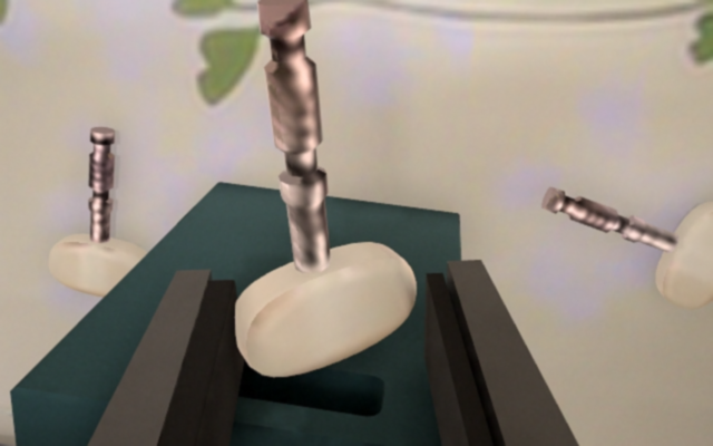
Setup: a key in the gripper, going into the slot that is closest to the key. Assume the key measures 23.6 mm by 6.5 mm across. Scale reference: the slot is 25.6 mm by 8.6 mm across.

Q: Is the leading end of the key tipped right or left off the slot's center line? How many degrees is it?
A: 9.9 degrees right

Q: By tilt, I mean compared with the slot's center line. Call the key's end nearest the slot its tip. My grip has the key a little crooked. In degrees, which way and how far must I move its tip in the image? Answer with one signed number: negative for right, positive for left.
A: 9.9°

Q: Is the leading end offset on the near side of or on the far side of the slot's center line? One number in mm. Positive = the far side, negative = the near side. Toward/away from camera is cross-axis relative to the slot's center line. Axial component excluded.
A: +2.9

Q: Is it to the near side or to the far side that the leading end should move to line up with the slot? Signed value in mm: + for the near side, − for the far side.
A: +2.9

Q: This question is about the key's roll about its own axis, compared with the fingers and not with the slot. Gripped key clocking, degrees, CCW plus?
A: +27.1°

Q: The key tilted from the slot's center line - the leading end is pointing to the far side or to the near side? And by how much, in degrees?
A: 6.8 degrees to the far side

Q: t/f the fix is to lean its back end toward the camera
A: false

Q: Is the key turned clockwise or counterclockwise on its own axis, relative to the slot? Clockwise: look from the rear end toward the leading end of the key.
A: Counterclockwise

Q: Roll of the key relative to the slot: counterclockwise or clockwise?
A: Counterclockwise
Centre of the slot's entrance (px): (282, 381)
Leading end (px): (333, 350)
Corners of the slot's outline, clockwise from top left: (195, 348), (386, 377), (380, 418), (171, 386)
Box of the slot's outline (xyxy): [171, 348, 386, 418]
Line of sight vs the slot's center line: 54.9 degrees
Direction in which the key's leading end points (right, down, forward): [0.08, 0.87, 0.48]
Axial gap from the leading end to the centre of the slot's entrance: 3.2 mm
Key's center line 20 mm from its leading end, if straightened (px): (347, 205)
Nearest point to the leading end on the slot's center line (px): (284, 360)
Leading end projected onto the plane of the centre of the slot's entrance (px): (331, 371)
